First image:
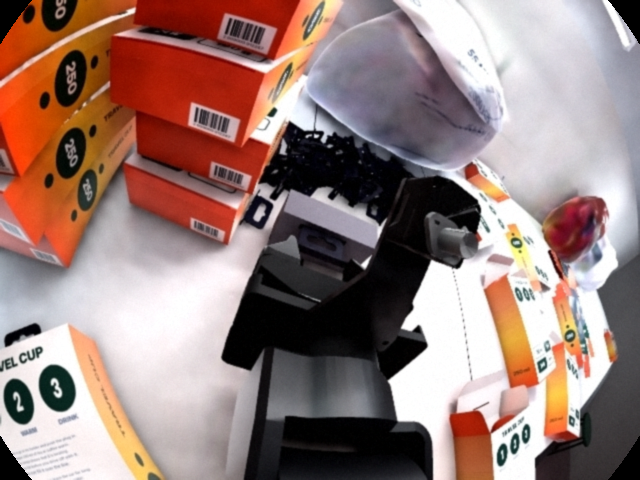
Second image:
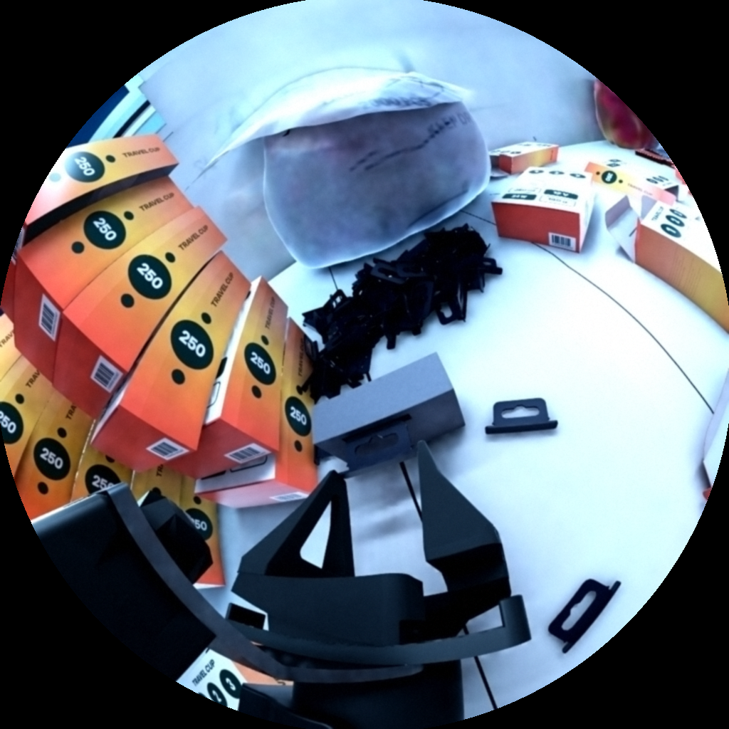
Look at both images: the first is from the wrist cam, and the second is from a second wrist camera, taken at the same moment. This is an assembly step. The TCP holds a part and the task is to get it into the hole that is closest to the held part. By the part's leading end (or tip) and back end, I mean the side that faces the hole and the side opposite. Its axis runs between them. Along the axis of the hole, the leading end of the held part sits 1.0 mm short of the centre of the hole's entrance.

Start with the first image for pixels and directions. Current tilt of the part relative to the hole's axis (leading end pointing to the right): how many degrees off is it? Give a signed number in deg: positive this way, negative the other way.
0
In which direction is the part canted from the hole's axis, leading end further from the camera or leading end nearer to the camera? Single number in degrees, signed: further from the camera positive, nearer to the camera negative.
+1
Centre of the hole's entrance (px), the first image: (322, 235)
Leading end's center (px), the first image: (322, 234)
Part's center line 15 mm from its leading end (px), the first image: (320, 247)
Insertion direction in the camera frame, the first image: [0.13, -0.76, 0.63]
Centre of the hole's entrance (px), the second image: (376, 429)
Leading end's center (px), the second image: (373, 430)
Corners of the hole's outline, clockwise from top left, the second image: (341, 439), (408, 413), (412, 418), (346, 443)
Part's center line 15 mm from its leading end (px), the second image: (377, 451)
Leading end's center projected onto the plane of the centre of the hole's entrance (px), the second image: (373, 428)
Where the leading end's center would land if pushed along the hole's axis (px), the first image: (323, 233)
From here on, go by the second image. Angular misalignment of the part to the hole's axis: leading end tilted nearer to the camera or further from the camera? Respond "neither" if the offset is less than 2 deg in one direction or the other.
neither
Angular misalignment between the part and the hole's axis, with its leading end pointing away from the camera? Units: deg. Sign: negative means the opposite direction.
0
